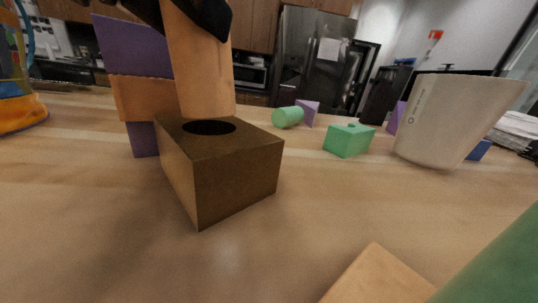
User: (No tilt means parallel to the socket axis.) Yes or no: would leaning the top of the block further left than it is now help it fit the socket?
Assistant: no
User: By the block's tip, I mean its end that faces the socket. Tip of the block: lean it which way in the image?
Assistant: Left
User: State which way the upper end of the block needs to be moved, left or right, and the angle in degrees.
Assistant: Right, 6 degrees
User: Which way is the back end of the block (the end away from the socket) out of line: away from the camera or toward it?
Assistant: Away from the camera
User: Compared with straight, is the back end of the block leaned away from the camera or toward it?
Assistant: Away from the camera
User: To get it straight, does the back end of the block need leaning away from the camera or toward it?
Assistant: Toward the camera
